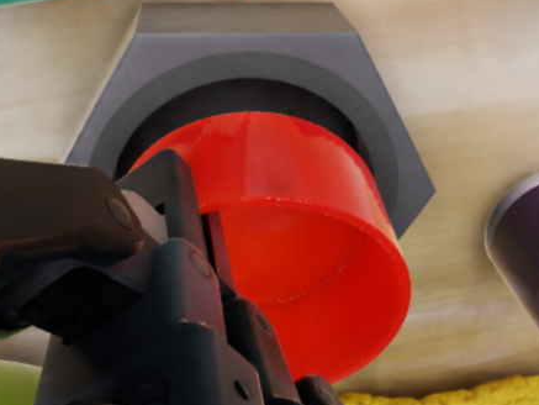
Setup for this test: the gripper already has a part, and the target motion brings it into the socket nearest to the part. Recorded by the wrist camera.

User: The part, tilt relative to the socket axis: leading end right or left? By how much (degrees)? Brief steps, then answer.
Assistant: Leading end at x=247, y=219
20 mm back along its center line: x=251, y=271
If it were straight, that would be at x=255, y=262
The difference has a component of 4.9 px left
At about 4.08 px/mm, that's 4.9 / 4.08 = 1.2 mm
Its rear end leans asin(1.2 / 20) = 3° that way, so its leading end points right
So: right, 3°

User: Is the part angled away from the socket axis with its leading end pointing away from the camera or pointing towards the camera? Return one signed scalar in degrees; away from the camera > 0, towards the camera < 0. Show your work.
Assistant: If it were straight, the part would be seen about 33° from end-on
It's seen about 42° from end-on
Its rear end leans 42 - 33 = 9° away from the camera, so its leading end points towards the camera
So: -9

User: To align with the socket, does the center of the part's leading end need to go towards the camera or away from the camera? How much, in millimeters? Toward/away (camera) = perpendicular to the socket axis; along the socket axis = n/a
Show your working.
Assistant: Leading end at x=247, y=219, socket at x=244, y=202
Gap along the axis ≈ 14.3 mm
Pushed straight in, it lands at x=243, y=192
Its miss has a component of 10.1 px towards the camera
Scale that way ≈ 2.92 px/mm
Offset = 10.1 / 2.92 = 3.5 mm
So: away, 3.5 mm
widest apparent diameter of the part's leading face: 259 px
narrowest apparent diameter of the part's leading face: 194 px
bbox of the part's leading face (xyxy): [117, 108, 375, 304]
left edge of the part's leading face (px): x=120, y=232
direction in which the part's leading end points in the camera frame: [-0.05, -0.45, 0.89]
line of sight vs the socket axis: 32°
